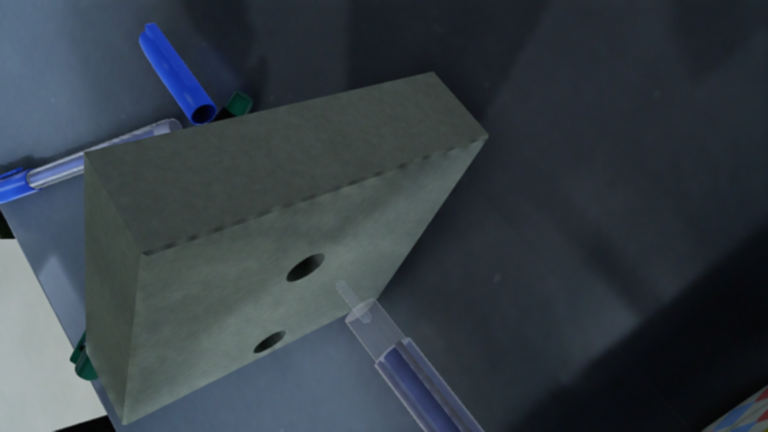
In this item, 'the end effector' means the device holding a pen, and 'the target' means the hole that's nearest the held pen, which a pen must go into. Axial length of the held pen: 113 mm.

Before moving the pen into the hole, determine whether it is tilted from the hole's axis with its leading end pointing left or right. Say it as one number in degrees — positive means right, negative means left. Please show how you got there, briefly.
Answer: Leading end at (338, 281)
30 mm back along its center line: (429, 398)
If it were straight, that would be at (423, 404)
The difference has a component of 7.9 px right
At about 5.22 px/mm, that's 7.9 / 5.22 = 1.5 mm
Its rear end leans asin(1.5 / 30) = 3° that way, so its leading end points left
Answer: -3

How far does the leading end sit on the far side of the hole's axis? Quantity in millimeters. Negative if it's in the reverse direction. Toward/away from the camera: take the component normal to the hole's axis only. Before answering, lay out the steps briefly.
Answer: Leading end at (338, 281), hole at (305, 267)
Gap along the axis ≈ 10.5 mm
Pushed straight in, it lands at (311, 243)
Its miss has a component of 16.8 px toward the camera
Scale that way ≈ 1.58 px/mm
Offset = 16.8 / 1.58 = 10.6 mm
Answer: -10.6

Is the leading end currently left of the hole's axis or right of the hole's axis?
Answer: right

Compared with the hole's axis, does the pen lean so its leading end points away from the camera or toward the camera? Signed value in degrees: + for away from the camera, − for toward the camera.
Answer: 1

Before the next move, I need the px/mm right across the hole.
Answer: 4.4

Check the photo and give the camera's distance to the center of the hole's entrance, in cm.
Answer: 14.4 cm

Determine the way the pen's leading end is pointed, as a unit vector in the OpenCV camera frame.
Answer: [-0.61, -0.71, 0.35]
